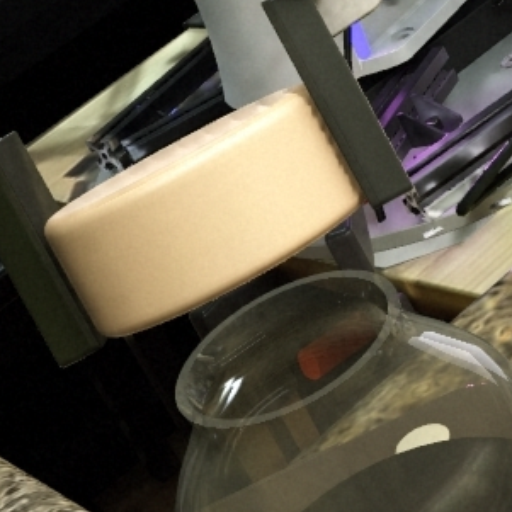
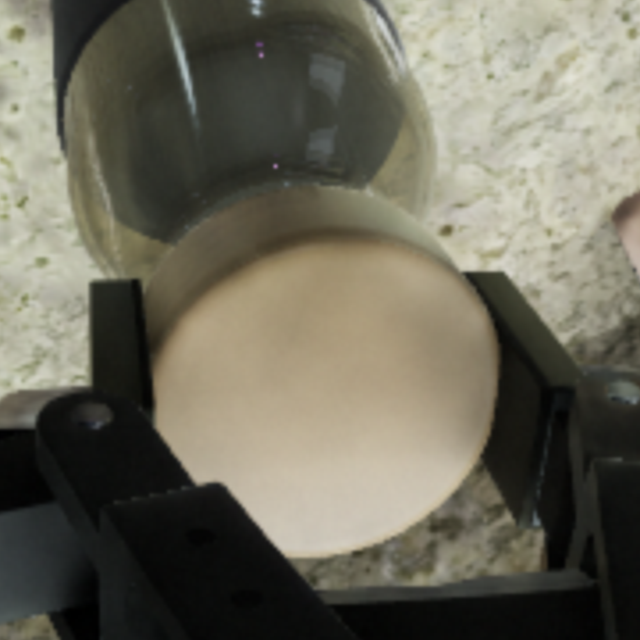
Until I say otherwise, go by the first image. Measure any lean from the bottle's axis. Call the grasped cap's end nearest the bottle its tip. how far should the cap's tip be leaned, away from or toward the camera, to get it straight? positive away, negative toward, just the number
+17°
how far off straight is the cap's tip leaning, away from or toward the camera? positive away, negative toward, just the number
-17°
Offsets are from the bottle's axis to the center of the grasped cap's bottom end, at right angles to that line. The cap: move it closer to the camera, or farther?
Closer
